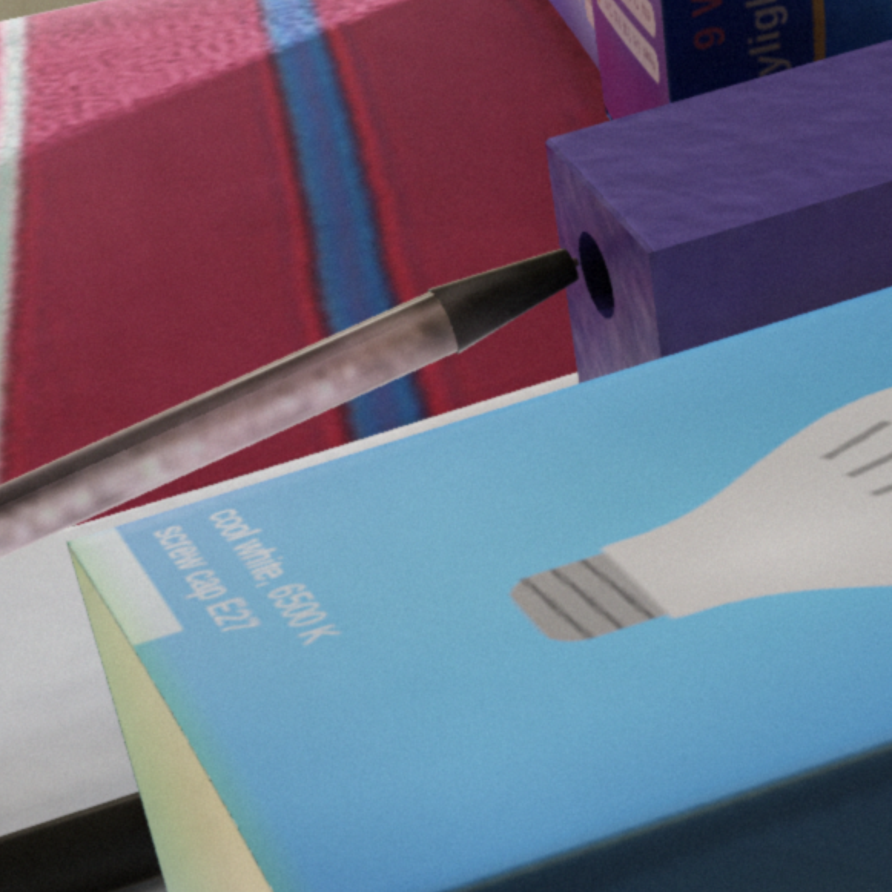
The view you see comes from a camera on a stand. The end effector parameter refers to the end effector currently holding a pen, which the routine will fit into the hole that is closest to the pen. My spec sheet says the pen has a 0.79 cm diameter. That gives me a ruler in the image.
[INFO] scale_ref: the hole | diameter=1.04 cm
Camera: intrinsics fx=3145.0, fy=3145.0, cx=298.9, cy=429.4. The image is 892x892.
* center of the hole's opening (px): (596, 275)
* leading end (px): (578, 260)
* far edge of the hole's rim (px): (584, 279)
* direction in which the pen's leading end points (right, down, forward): [0.90, -0.41, 0.12]
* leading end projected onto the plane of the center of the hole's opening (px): (597, 254)
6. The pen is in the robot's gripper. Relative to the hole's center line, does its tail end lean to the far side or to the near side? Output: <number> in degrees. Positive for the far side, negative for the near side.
3
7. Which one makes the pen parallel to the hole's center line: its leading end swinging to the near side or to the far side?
far side
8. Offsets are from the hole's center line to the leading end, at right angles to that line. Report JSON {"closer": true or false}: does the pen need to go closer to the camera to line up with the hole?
{"closer": false}
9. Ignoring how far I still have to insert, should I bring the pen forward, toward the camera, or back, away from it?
I should bring it back.
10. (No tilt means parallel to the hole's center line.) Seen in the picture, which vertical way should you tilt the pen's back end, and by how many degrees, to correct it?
Up, 8°
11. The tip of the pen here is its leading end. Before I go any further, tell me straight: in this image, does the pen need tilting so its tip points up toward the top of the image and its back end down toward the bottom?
No
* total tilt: 8°
